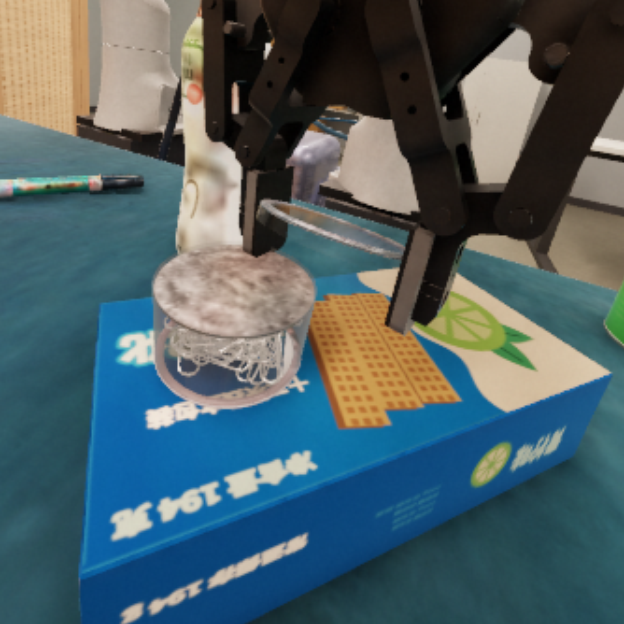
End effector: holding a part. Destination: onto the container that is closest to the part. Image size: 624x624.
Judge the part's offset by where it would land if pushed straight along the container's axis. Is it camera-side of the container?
No.

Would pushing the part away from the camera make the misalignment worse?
Yes

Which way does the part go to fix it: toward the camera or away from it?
Toward the camera, 10.1 mm.

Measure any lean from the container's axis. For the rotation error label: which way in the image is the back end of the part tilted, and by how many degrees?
Right, 10°

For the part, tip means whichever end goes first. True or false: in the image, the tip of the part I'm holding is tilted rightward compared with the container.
False

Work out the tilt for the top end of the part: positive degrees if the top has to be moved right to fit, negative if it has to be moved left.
-10°

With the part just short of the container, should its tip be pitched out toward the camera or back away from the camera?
Back away from the camera

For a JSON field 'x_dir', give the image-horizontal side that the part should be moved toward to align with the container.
left

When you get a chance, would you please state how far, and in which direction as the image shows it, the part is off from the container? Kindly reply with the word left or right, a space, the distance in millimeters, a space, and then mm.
right 32.4 mm
